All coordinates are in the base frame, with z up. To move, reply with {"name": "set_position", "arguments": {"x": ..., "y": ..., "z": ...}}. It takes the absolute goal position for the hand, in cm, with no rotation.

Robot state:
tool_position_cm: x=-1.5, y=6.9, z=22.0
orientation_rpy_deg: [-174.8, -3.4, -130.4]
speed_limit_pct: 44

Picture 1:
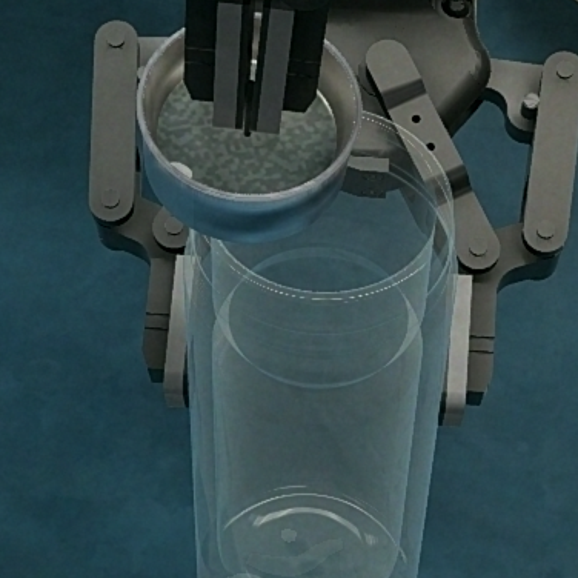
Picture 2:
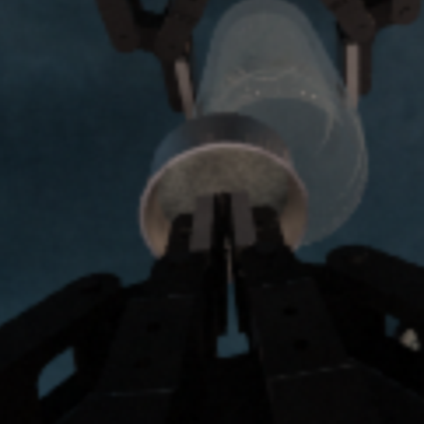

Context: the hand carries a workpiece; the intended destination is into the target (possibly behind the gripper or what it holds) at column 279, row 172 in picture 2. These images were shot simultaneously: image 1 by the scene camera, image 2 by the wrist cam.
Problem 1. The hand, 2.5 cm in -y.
{"name": "set_position", "arguments": {"x": -1.5, "y": 4.4, "z": 22.0}}
